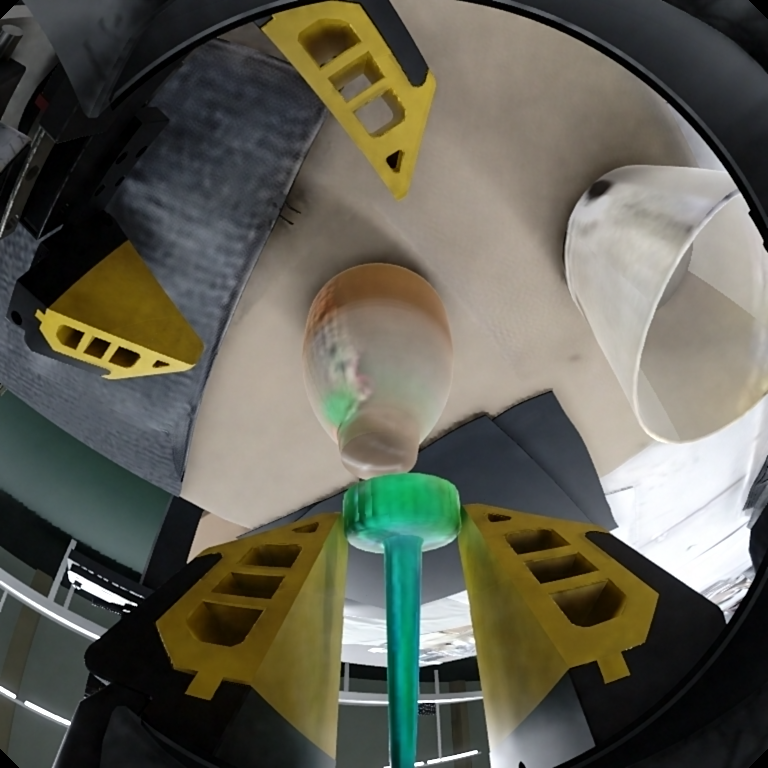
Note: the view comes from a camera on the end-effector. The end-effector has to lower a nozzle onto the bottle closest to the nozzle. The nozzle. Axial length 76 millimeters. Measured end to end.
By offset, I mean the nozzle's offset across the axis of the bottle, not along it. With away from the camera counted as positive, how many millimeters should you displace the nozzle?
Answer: 2.5 mm
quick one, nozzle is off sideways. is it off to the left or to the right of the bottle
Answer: to the right
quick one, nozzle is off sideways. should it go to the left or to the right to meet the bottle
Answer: to the left
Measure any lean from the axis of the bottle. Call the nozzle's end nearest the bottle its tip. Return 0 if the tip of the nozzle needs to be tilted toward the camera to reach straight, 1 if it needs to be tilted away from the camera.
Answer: 1
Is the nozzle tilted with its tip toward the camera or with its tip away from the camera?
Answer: It's tilted 10° with its tip toward the camera.
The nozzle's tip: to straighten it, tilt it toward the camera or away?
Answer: Away, by 10°.
